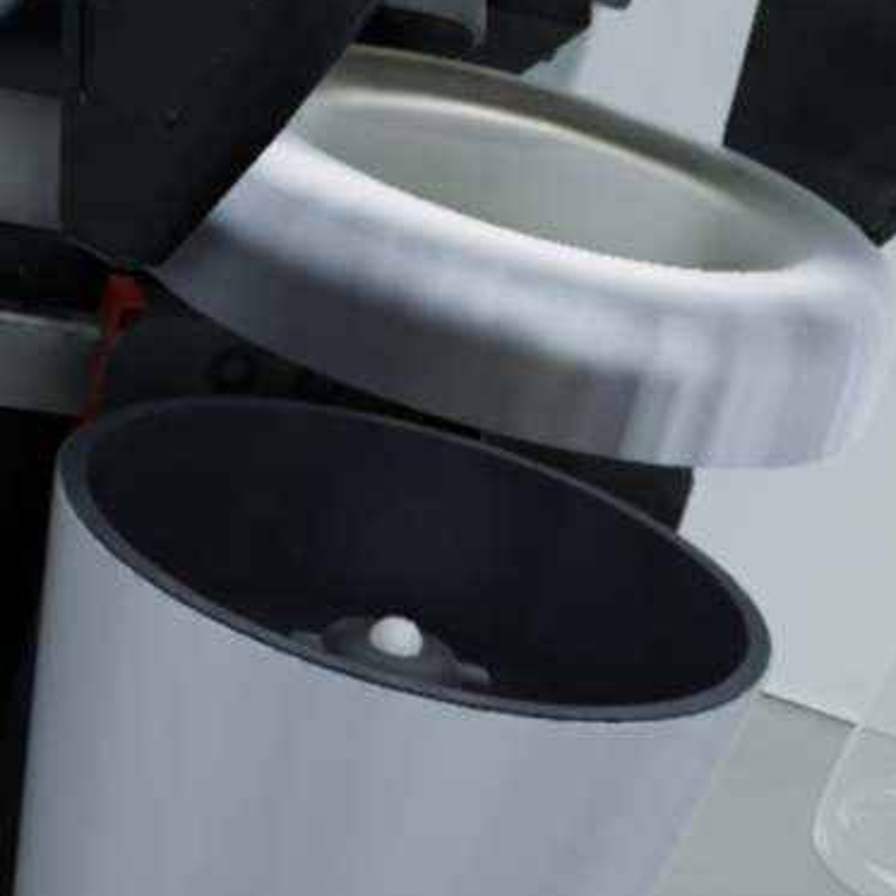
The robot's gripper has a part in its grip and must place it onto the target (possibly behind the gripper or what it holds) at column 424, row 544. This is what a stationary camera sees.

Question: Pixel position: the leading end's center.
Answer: (502, 306)
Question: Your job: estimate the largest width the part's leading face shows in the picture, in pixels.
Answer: 777
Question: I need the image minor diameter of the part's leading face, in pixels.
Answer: 221
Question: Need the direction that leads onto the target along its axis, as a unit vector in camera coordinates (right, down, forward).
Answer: [-0.30, 0.90, 0.30]
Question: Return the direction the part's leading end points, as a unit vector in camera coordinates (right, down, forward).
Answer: [-0.29, 0.90, 0.31]
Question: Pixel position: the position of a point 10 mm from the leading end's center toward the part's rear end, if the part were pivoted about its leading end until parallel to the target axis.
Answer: (536, 195)
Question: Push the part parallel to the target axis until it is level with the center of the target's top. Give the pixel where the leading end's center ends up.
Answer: (437, 522)
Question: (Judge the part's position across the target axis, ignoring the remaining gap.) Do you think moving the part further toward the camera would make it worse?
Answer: No
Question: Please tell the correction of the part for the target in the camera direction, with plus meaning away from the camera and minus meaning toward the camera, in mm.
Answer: -6.2 mm
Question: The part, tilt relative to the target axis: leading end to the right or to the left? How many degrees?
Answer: 1° right
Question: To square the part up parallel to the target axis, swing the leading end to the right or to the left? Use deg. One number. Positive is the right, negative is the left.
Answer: -1
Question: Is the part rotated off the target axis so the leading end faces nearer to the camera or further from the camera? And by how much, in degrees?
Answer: 1° further
